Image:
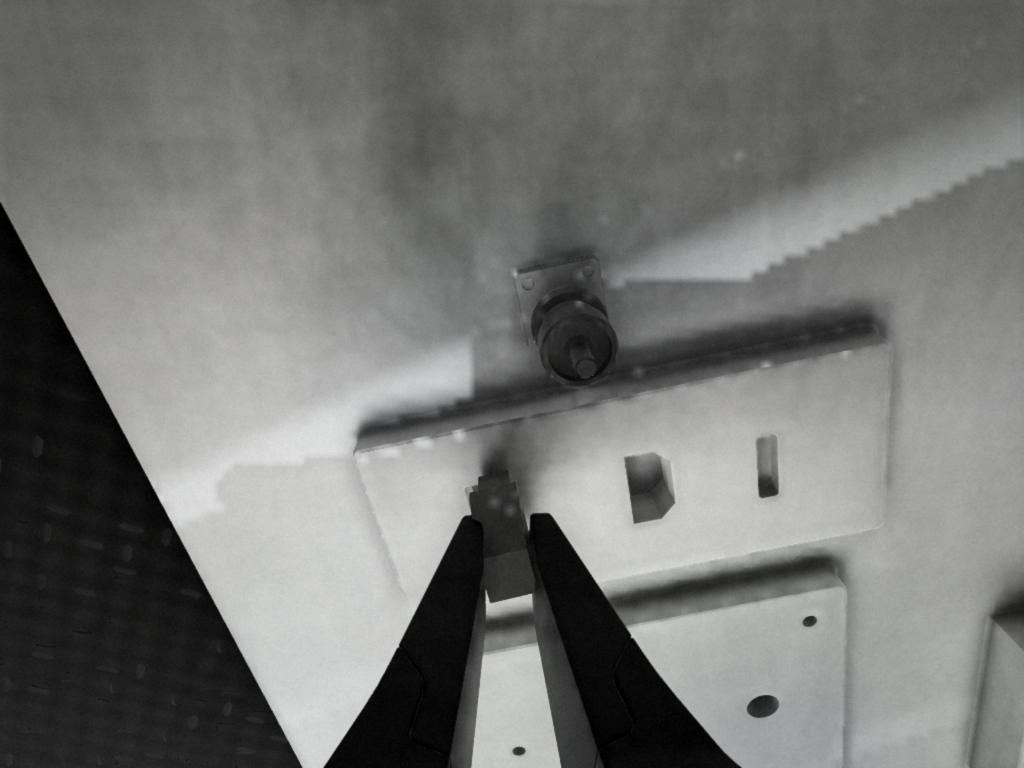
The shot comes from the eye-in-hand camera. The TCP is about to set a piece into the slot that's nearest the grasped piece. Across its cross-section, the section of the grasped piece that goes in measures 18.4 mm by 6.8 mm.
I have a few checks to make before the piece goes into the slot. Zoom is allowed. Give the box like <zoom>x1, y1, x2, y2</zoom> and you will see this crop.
<zoom>390, 390, 620, 620</zoom>
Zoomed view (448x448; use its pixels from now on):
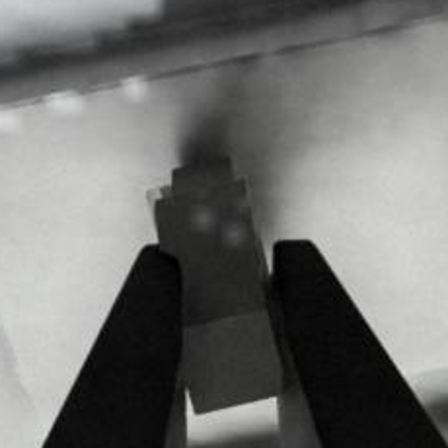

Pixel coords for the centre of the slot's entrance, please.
[195, 251]

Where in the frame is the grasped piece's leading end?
[220, 233]

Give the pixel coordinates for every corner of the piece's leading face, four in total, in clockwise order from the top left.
[171, 169], [230, 155], [266, 294], [210, 308]

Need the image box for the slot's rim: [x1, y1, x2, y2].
[144, 177, 243, 321]

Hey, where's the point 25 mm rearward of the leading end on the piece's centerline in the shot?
[229, 359]

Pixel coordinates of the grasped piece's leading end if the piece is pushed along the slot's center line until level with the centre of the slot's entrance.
[219, 218]

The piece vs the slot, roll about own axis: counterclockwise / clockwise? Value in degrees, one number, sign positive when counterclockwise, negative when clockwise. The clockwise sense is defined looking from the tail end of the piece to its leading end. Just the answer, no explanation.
+1

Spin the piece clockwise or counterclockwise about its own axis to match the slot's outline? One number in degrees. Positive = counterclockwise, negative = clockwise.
-1

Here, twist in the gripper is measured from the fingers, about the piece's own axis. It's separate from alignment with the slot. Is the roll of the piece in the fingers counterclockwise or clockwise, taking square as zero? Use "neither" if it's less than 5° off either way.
counterclockwise

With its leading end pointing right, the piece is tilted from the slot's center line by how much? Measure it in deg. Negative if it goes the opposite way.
0

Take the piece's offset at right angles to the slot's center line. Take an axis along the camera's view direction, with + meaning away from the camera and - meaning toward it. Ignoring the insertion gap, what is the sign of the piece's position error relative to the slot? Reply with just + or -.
-

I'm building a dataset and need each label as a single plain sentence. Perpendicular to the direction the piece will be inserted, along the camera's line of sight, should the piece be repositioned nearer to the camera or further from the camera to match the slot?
It should be repositioned further from the camera.

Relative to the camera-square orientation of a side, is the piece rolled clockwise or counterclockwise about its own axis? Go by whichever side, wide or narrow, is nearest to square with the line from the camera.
counterclockwise

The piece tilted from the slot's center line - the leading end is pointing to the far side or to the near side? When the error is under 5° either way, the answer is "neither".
far side

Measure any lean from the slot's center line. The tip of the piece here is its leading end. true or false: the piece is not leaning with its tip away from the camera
false

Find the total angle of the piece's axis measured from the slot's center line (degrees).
8°
